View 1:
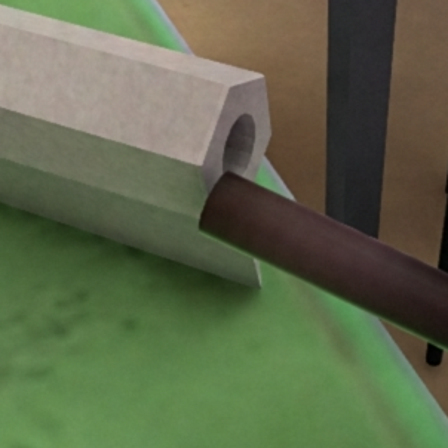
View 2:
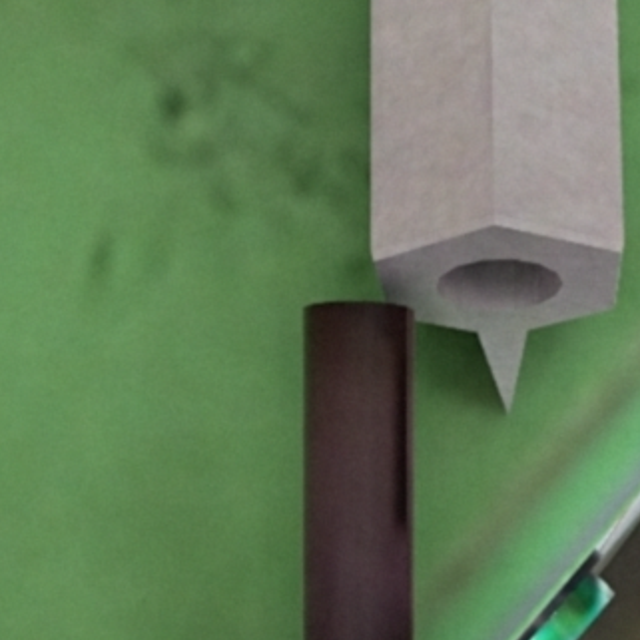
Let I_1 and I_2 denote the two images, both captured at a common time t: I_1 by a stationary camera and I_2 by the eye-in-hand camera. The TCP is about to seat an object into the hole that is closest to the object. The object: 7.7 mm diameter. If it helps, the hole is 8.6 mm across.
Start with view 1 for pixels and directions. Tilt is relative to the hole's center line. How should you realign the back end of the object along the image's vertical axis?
Tilt it up
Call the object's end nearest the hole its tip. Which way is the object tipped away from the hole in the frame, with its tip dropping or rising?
rising
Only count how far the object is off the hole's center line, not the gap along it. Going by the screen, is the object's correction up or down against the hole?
The correction is up on the screen.
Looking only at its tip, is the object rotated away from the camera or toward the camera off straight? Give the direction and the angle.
Toward the camera, 8°
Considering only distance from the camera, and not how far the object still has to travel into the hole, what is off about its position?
It is too close to the camera
